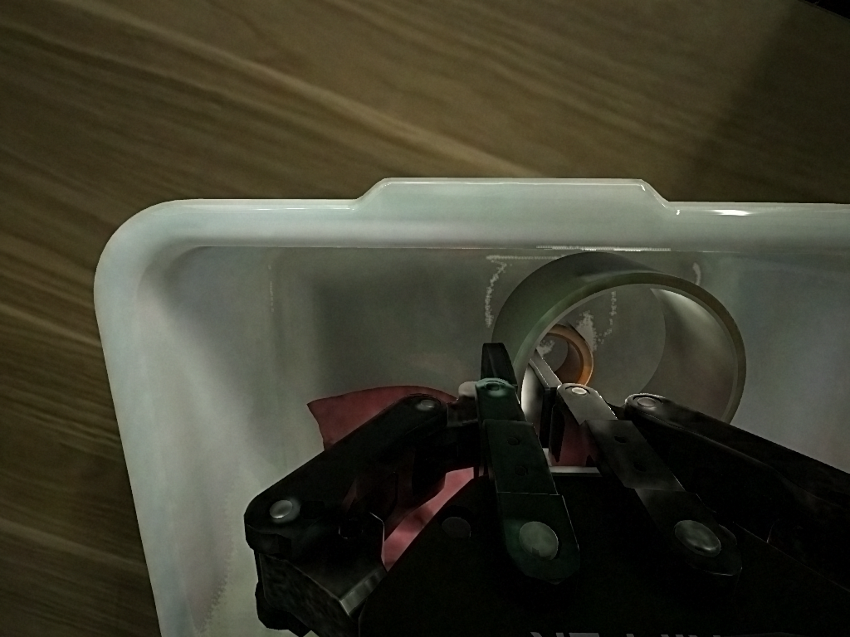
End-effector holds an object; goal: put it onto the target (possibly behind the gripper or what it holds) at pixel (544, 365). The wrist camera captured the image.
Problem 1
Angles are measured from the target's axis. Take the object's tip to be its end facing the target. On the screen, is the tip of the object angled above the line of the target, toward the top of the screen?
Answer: Yes
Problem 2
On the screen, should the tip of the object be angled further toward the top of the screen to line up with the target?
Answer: No
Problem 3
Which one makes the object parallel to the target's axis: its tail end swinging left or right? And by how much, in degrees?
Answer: 3° left
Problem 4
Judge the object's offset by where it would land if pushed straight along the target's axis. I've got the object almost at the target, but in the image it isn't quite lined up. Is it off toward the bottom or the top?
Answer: top
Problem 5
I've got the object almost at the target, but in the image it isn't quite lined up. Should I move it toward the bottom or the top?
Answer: bottom
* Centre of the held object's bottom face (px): (582, 346)
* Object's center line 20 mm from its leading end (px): (599, 363)
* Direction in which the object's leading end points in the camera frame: [0.01, -0.30, 0.95]
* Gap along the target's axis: 10.2 mm
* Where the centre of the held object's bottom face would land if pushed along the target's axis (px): (576, 338)
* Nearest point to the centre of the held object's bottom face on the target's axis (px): (549, 374)
